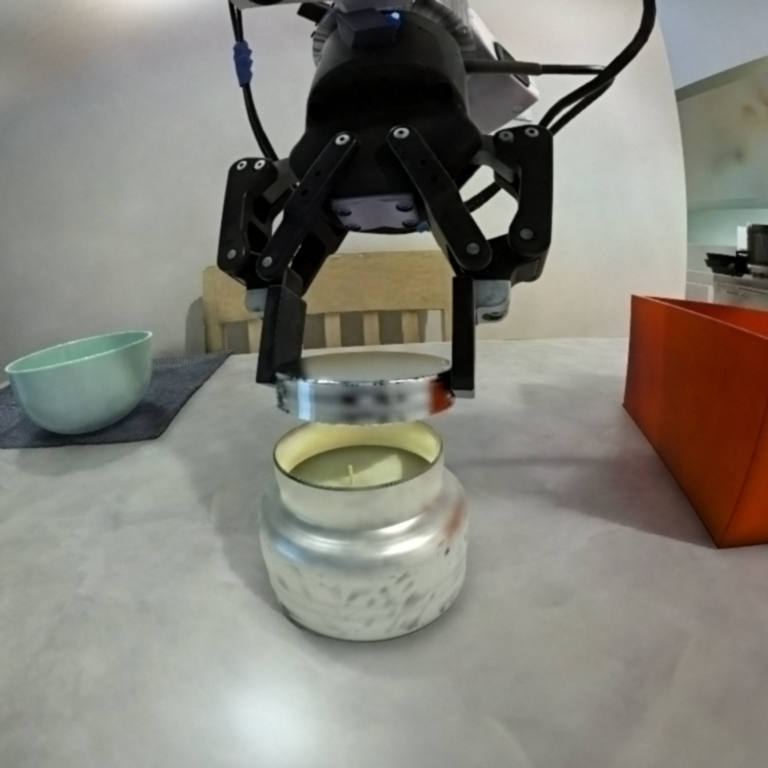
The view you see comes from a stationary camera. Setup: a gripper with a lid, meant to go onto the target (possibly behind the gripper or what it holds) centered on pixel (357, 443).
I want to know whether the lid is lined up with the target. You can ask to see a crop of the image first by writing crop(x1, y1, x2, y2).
crop(240, 210, 600, 570)
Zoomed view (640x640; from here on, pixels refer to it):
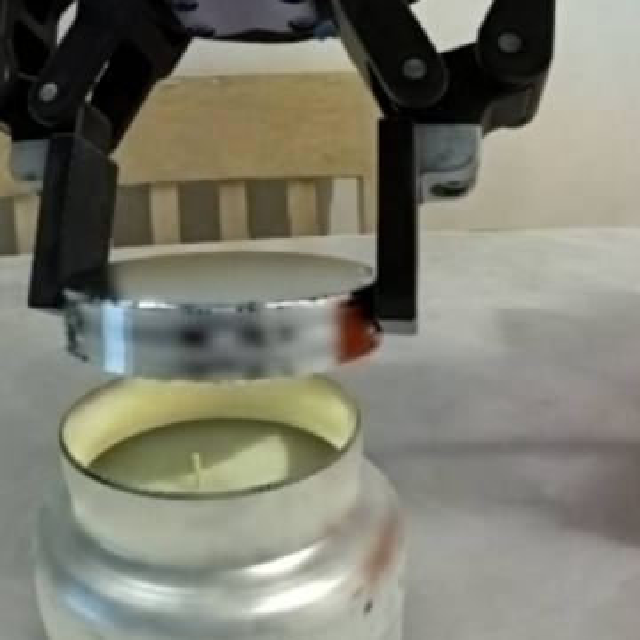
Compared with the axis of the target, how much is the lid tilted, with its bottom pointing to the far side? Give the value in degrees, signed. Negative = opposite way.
-5
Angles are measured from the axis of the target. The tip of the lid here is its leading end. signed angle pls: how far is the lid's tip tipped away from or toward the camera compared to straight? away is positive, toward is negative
-5°
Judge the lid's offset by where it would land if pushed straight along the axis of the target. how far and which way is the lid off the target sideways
4 mm right
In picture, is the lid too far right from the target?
Yes
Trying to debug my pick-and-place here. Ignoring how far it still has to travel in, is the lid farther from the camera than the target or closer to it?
Farther
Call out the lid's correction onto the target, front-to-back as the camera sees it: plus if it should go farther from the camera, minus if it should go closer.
-10 mm
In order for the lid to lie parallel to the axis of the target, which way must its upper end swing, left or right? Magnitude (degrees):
left, 2°
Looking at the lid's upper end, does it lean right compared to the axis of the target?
yes
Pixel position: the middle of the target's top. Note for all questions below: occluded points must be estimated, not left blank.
x=209, y=415
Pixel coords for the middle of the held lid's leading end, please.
x=223, y=335
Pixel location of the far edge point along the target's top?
x=207, y=359
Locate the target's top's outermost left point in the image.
x=59, y=423
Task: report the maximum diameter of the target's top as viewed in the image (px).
305 px
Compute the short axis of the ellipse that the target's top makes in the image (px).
136 px
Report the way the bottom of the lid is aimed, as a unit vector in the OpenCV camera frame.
[0.02, 0.98, 0.21]
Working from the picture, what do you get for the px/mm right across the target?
5.1
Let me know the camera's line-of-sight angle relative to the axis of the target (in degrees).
64°
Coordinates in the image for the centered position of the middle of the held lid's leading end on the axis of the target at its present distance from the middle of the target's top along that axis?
x=205, y=354
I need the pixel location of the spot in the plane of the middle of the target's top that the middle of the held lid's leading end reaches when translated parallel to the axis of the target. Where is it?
x=227, y=393
